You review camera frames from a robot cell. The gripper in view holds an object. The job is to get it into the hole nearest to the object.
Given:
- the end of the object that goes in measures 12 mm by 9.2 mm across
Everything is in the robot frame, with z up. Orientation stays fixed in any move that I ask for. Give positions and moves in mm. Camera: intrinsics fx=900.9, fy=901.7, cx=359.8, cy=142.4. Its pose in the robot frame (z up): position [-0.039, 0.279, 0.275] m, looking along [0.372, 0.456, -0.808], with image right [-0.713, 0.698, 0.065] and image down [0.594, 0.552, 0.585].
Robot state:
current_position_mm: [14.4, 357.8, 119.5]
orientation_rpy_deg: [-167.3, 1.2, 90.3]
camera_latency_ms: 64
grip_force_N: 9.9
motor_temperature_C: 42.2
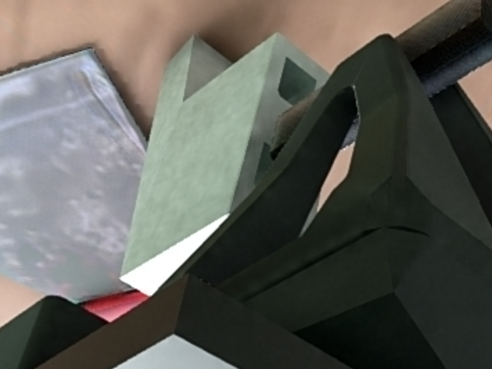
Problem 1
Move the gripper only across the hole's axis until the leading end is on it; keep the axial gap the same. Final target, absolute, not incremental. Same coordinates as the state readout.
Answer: [15.8, 358.9, 124.7]
